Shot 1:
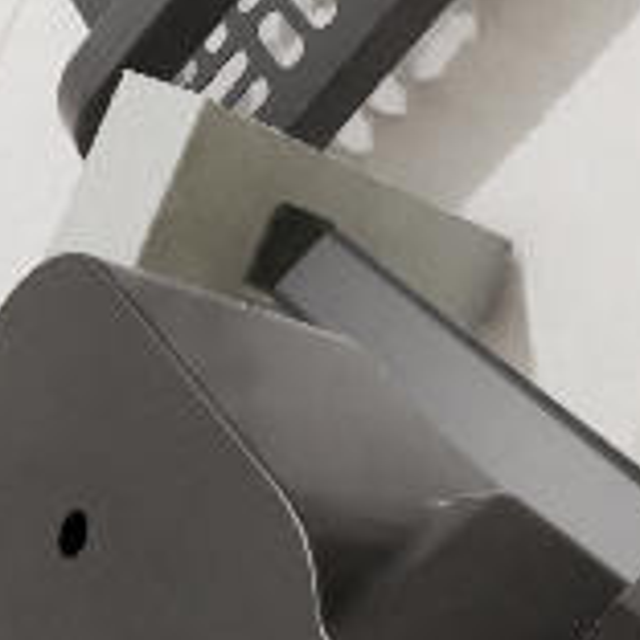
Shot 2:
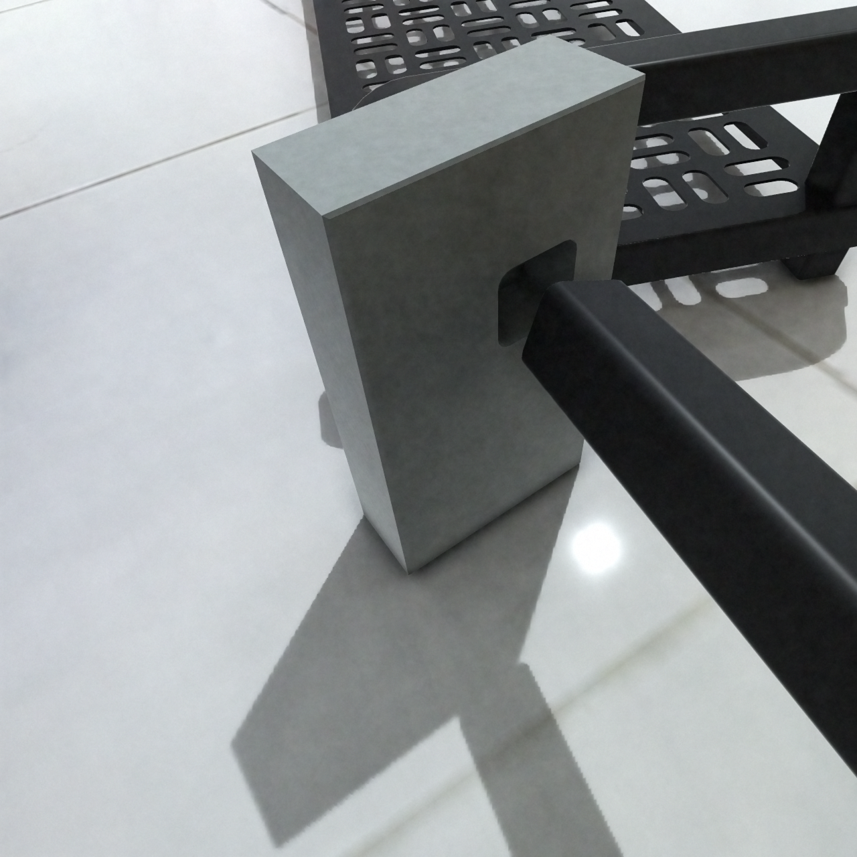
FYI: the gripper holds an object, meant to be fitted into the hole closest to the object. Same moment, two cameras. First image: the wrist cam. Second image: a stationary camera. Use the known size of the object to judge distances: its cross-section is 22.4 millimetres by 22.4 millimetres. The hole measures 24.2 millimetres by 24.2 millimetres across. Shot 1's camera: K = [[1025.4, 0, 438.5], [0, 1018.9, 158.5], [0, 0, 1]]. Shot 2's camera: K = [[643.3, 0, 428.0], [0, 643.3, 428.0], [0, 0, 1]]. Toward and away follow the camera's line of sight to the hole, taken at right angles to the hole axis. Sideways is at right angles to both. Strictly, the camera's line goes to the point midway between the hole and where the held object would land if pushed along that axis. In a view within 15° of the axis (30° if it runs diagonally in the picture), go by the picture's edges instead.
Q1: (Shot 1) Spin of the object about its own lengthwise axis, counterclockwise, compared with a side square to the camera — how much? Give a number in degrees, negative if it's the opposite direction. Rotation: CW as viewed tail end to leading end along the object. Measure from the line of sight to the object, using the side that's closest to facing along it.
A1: -4
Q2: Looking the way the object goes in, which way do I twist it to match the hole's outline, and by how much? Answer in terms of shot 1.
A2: Counterclockwise, 19°
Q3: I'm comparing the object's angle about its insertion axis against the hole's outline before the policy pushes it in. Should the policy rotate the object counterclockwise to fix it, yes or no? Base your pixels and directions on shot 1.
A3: Yes.
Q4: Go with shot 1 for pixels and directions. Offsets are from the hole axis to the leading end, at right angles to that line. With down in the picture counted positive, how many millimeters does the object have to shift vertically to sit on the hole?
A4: -2.4 mm
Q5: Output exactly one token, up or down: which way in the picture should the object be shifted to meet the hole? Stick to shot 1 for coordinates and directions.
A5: up
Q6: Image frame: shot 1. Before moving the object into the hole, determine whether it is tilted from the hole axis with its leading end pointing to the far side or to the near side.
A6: far side
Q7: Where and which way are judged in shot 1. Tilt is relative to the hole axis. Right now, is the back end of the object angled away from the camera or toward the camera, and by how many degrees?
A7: Toward the camera, 2 degrees
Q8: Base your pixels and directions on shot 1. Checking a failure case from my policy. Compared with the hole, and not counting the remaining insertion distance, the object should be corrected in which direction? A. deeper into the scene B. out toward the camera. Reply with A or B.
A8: A
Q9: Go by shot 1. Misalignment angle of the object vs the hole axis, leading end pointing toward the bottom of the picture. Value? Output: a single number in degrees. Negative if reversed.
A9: -11
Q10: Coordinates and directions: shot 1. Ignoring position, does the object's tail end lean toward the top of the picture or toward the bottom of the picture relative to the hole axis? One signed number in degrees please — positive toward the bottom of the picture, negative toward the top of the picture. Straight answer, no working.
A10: +11
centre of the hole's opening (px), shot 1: [291, 257]
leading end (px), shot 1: [322, 282]
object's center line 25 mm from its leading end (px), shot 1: [386, 337]
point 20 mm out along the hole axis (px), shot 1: [349, 283]
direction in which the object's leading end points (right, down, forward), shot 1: [-0.64, -0.41, 0.66]
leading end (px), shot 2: [571, 322]
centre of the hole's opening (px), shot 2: [536, 295]
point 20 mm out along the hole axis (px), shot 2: [593, 338]
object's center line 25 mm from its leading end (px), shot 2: [635, 389]
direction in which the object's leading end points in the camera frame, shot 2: [-0.38, -0.66, 0.65]
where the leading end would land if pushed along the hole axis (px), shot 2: [530, 290]
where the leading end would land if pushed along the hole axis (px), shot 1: [281, 263]
